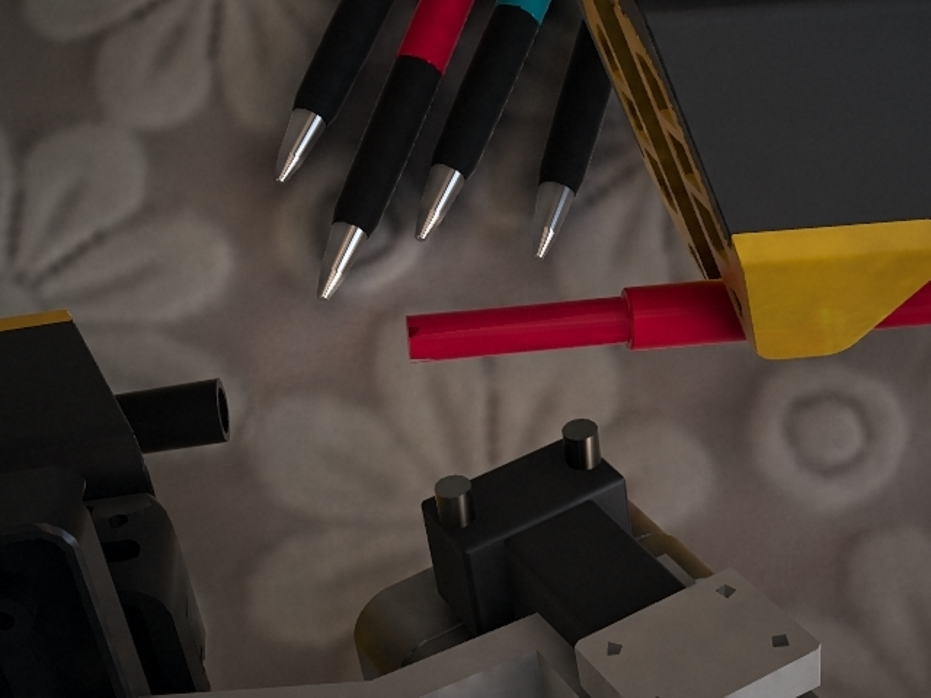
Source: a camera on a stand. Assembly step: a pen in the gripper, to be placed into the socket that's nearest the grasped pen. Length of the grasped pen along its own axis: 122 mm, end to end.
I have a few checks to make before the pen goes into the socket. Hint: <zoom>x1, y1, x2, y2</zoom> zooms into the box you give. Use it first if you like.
<zoom>80, 50, 600, 570</zoom>
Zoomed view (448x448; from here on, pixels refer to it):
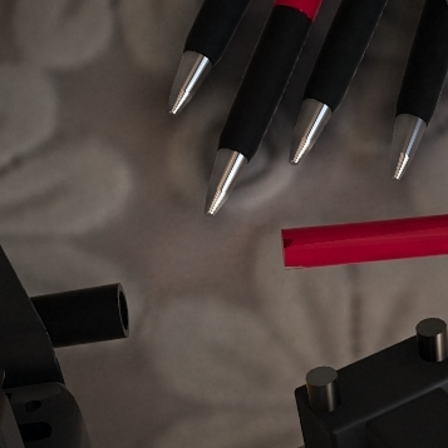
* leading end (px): [282, 249]
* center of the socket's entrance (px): [123, 310]
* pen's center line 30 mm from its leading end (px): [444, 235]
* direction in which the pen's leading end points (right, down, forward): [-0.99, 0.09, -0.08]
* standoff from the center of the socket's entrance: 30.4 mm
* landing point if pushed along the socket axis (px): [118, 274]
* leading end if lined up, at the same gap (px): [288, 285]
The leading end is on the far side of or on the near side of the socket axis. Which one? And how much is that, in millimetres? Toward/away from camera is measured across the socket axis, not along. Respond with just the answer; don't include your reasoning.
far side, 0.7 mm
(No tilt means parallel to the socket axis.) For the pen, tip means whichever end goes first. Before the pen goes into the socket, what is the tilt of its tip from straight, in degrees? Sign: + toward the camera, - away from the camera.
+5°
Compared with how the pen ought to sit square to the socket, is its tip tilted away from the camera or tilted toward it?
Toward it
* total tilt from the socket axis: 6°
